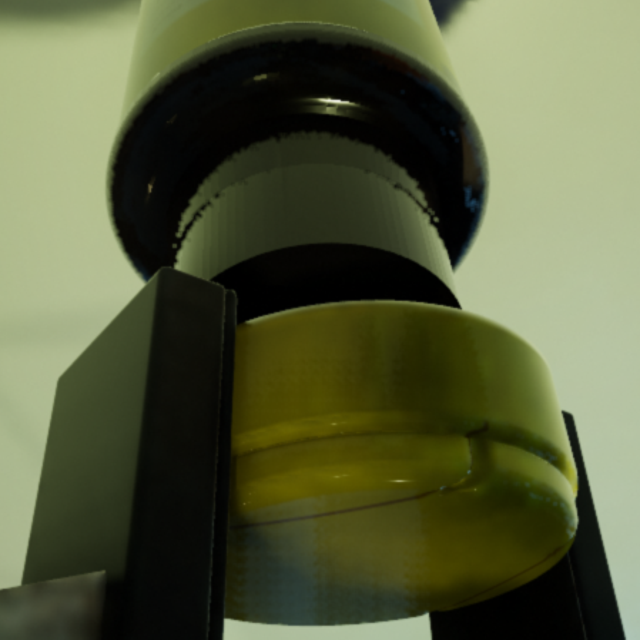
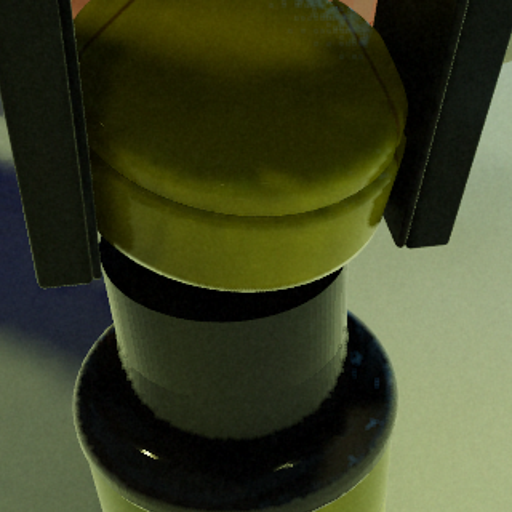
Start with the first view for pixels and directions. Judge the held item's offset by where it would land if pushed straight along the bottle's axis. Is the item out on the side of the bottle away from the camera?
No

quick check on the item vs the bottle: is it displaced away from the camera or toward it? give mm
toward the camera, 0.8 mm

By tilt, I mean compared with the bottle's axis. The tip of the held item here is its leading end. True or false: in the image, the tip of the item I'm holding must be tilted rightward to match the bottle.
False

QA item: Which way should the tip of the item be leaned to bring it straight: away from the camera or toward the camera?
The tip should be leaned 13° away from the camera.

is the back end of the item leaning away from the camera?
yes

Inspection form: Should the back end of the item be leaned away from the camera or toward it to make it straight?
The back end should be leaned 13° toward the camera.

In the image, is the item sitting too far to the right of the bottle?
Yes

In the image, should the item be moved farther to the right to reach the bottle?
No

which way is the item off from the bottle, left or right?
right
